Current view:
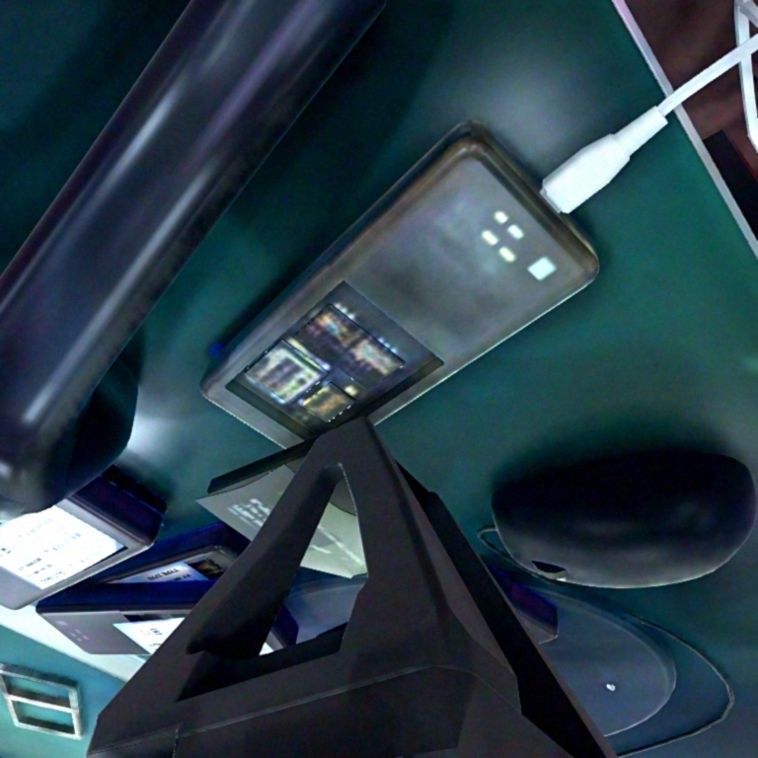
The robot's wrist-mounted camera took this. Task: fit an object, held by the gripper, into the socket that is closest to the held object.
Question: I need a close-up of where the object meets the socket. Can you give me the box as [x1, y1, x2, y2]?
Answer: [130, 200, 510, 580]
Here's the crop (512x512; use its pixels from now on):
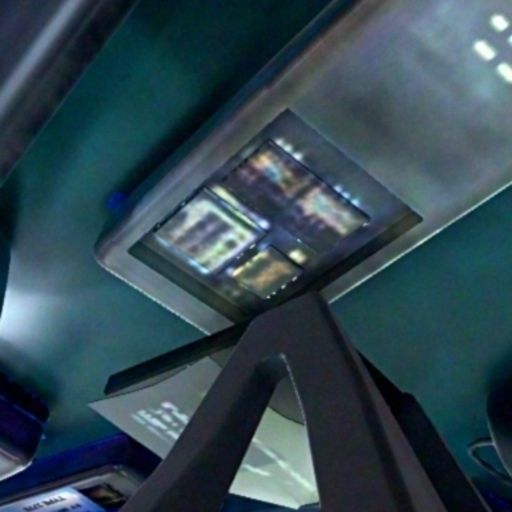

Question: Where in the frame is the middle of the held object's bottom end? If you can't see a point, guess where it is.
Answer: [253, 383]

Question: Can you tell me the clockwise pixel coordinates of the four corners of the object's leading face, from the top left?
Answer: [108, 373], [302, 294], [407, 393], [216, 453]

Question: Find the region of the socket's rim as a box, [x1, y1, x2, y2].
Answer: [123, 106, 426, 336]

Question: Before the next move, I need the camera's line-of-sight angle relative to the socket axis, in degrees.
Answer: 44.7°

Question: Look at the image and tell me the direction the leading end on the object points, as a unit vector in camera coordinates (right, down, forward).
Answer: [0.13, -0.70, 0.70]

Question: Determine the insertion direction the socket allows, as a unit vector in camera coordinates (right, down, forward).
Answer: [0.12, -0.68, 0.72]

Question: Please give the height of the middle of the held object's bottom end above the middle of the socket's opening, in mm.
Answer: 23.0 mm

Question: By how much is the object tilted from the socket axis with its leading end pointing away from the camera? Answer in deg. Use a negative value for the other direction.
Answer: -1.8

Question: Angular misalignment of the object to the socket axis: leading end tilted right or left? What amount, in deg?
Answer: Right, 0.2°

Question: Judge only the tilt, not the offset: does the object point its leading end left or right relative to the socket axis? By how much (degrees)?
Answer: Right, 0.2°

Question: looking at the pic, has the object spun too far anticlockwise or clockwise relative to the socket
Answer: clockwise

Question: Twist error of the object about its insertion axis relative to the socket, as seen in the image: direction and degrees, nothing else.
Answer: clockwise 10.8°

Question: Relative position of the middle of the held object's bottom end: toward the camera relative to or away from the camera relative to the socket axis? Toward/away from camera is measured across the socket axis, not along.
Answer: Away
